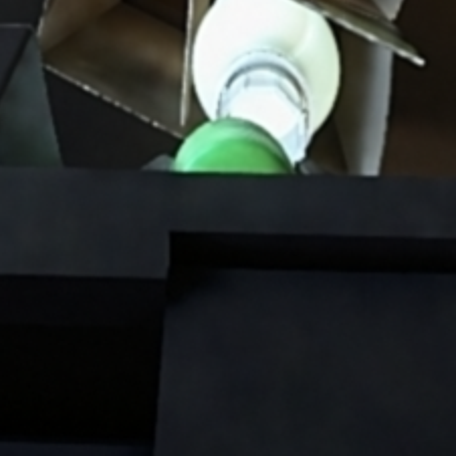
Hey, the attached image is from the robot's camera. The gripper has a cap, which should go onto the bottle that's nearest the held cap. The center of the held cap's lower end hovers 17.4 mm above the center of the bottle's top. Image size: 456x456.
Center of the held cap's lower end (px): (232, 191)
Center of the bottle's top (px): (261, 134)
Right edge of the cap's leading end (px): (296, 201)
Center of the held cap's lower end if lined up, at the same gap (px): (259, 164)

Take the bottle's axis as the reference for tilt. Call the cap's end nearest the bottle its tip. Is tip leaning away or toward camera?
away

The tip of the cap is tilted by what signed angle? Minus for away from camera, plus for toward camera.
-6°

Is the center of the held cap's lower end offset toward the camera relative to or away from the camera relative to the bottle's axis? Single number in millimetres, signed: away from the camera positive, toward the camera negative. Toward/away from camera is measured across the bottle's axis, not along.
5.5

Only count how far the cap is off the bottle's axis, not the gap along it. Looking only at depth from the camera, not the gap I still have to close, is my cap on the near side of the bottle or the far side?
It's on the far side.
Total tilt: 8°
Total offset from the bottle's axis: 7.3 mm
